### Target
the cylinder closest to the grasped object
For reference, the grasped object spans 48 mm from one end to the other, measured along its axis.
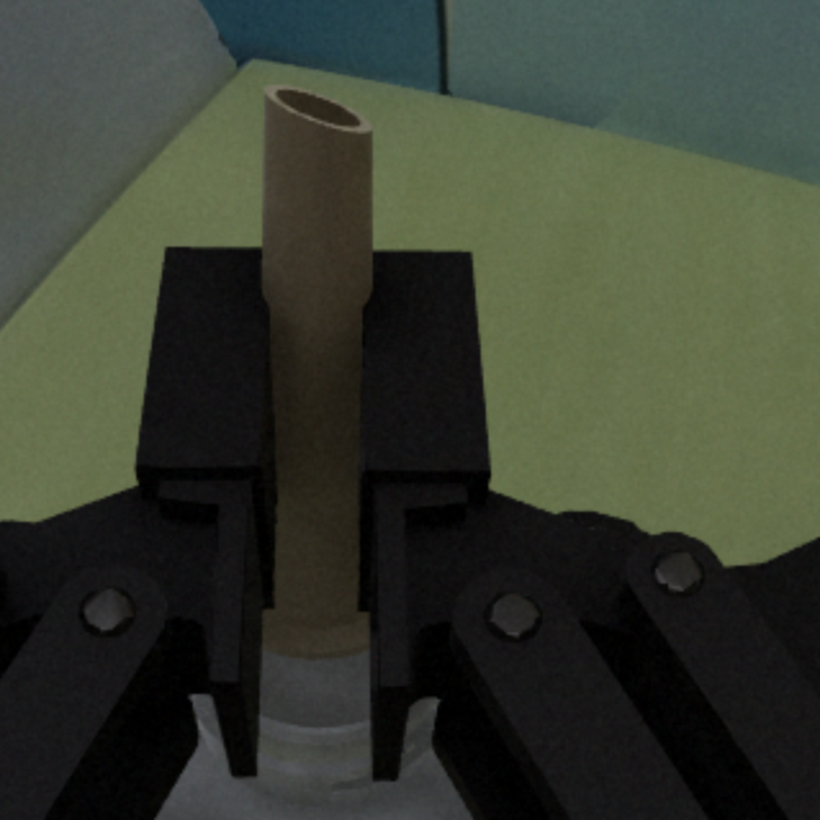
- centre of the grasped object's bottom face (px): (316, 555)
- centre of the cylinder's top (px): (320, 622)
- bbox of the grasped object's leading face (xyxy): [196, 463, 437, 658]
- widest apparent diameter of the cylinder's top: 271 px
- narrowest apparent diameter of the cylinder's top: 220 px
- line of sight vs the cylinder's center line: 36.0°
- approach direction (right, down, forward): [-0.06, 0.68, 0.73]
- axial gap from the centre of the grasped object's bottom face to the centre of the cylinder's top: 1 mm
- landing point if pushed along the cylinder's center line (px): (316, 563)
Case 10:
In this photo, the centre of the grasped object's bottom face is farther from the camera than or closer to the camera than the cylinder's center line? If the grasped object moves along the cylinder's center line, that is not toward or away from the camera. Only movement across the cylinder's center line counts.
farther
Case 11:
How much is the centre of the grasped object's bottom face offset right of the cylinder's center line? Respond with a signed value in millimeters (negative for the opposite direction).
0
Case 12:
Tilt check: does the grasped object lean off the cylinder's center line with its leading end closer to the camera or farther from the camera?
farther
